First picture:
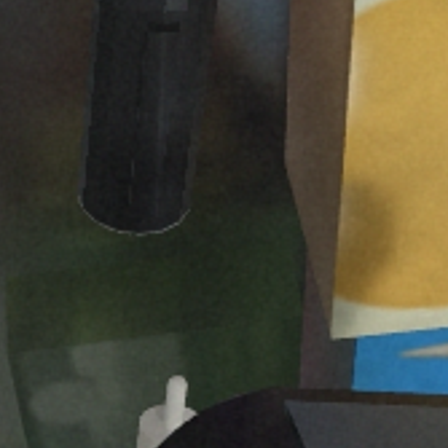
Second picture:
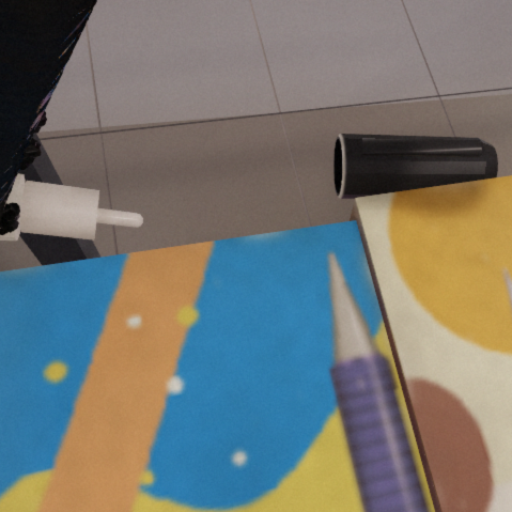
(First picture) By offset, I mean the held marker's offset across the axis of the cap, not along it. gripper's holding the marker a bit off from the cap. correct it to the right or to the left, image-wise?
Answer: to the left

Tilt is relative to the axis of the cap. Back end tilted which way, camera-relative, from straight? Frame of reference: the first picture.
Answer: Toward the camera.

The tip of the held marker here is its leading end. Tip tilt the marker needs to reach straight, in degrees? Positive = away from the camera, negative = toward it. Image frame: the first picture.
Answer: -14°

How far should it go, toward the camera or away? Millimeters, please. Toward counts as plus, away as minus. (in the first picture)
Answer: +5 mm
